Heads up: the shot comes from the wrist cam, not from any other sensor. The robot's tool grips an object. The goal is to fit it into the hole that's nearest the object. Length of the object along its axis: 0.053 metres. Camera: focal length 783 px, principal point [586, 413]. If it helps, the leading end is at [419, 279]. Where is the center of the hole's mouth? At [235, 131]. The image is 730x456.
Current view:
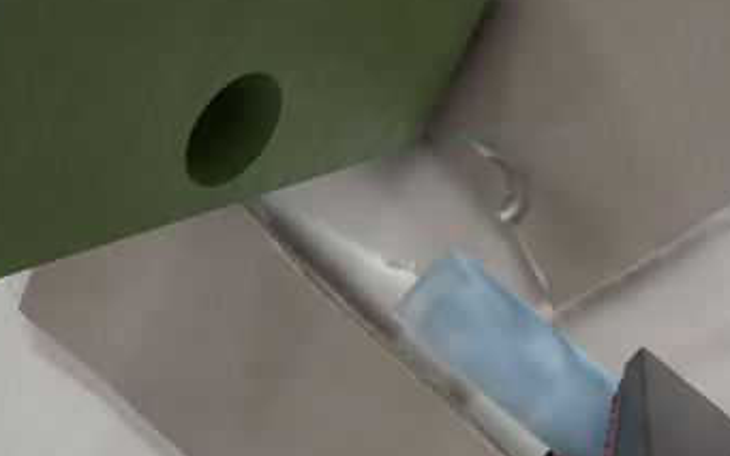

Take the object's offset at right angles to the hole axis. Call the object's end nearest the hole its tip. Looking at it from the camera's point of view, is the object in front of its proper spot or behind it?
front

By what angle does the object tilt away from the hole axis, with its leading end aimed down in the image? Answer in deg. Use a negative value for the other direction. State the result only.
-1.4

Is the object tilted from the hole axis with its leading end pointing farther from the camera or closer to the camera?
closer

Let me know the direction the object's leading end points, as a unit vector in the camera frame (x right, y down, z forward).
[-0.76, -0.63, -0.15]

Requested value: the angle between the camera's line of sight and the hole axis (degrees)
61.6

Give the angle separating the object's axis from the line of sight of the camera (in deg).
83.3

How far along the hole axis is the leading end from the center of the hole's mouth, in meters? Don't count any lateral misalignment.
0.040 m

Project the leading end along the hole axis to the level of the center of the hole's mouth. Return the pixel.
[216, 120]

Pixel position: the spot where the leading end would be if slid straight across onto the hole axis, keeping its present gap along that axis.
[428, 282]

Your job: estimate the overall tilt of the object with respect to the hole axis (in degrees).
7.3
